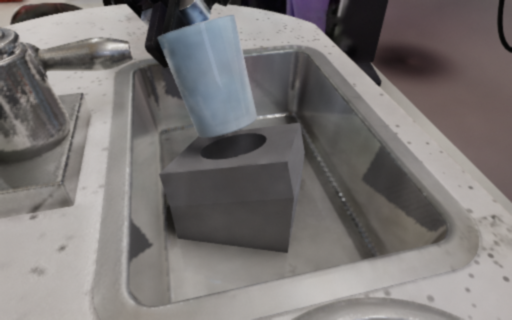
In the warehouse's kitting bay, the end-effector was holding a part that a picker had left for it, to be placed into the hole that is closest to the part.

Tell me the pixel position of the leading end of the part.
(227, 126)
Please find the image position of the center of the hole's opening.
(233, 145)
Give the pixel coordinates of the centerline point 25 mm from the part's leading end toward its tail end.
(216, 90)
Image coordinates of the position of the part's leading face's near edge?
(229, 133)
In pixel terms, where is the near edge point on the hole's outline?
(236, 156)
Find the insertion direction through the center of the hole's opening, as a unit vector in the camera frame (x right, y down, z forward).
[0.20, 0.91, 0.37]
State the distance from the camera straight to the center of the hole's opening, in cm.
23.8 cm
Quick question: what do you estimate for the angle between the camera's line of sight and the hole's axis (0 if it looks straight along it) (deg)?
72°
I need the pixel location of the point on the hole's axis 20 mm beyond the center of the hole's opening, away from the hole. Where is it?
(226, 117)
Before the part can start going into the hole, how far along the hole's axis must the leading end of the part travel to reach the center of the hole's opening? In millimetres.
13.9 mm
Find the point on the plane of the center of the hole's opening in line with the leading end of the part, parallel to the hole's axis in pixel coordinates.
(232, 145)
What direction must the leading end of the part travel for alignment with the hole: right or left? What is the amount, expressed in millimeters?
right, 0.6 mm
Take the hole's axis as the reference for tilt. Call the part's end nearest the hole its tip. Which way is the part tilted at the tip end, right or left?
Right
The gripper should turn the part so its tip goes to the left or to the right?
So the tip goes to the left.
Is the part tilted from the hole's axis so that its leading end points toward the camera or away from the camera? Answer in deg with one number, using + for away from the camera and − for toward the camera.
-2
